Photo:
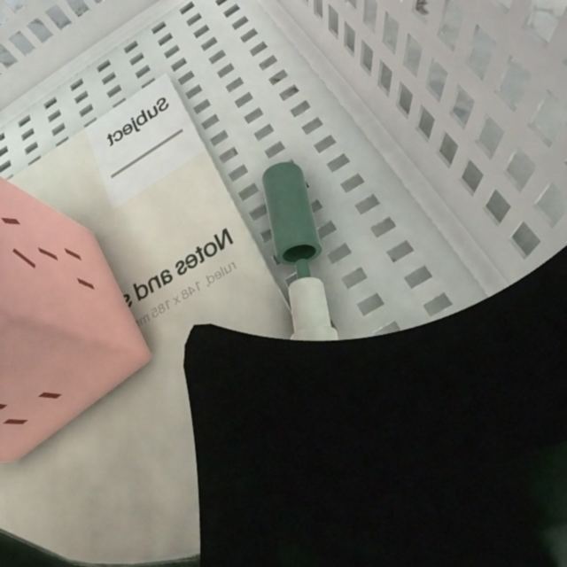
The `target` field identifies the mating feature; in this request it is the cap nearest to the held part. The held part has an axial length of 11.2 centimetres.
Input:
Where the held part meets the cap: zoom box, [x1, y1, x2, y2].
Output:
[210, 240, 370, 400]
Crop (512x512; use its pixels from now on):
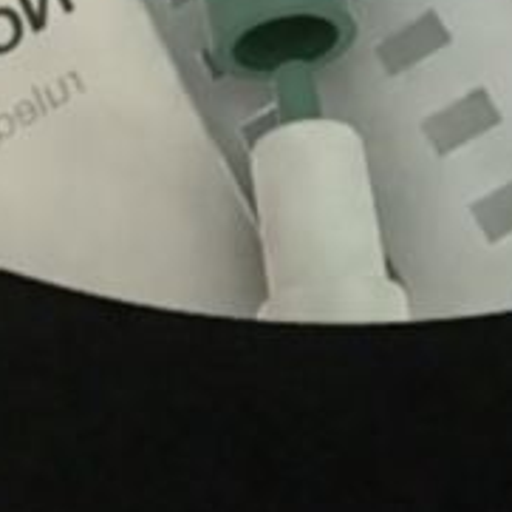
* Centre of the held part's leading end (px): (292,64)
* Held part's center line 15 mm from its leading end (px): (316,214)
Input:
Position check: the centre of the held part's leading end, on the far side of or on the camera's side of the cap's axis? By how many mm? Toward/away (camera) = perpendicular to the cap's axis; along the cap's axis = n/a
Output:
2.3 mm to the camera's side
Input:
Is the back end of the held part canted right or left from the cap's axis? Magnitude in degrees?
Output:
3 deg left
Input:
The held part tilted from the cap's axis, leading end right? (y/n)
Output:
Yes
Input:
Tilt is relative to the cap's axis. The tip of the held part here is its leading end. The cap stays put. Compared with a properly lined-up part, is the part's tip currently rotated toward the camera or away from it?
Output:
The tip is rotated 3° away from the camera.
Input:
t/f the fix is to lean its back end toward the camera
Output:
false
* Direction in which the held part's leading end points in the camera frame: [-0.12, -0.88, 0.46]
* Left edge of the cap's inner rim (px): (231,55)
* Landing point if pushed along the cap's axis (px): (284,31)
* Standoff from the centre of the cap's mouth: 3.4 mm
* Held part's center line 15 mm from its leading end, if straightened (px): (325,216)
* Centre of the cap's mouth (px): (285,43)
